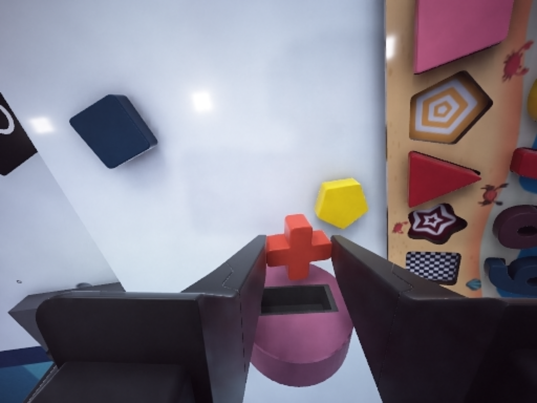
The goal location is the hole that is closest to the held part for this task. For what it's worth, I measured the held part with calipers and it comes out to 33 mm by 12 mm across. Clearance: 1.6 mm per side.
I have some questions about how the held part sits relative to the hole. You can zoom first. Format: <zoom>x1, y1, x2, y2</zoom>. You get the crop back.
<zoom>220, 180, 380, 340</zoom>
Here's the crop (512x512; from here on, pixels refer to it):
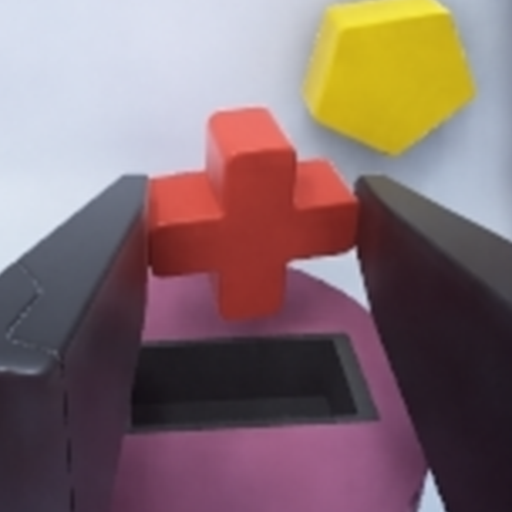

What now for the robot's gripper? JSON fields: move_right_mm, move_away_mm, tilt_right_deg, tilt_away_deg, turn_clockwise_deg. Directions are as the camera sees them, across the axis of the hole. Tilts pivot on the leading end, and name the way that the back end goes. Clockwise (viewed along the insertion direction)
{"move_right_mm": -0.2, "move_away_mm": -8.4, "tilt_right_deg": -1, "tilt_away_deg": 1, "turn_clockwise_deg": 7}

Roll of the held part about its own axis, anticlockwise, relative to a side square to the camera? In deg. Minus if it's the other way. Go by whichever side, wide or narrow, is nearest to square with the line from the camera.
+18

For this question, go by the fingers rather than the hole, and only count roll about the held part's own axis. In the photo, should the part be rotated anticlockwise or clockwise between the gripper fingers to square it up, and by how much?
It should be rotated 12° clockwise between the fingers.

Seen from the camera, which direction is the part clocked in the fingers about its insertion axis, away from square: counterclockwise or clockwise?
counterclockwise
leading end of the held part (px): [241, 293]
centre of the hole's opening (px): [236, 379]
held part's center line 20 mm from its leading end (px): [246, 197]
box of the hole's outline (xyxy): [126, 338, 359, 426]
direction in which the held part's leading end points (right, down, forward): [0.01, 0.89, 0.45]
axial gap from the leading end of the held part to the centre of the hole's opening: 10.7 mm
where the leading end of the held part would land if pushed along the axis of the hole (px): [239, 339]
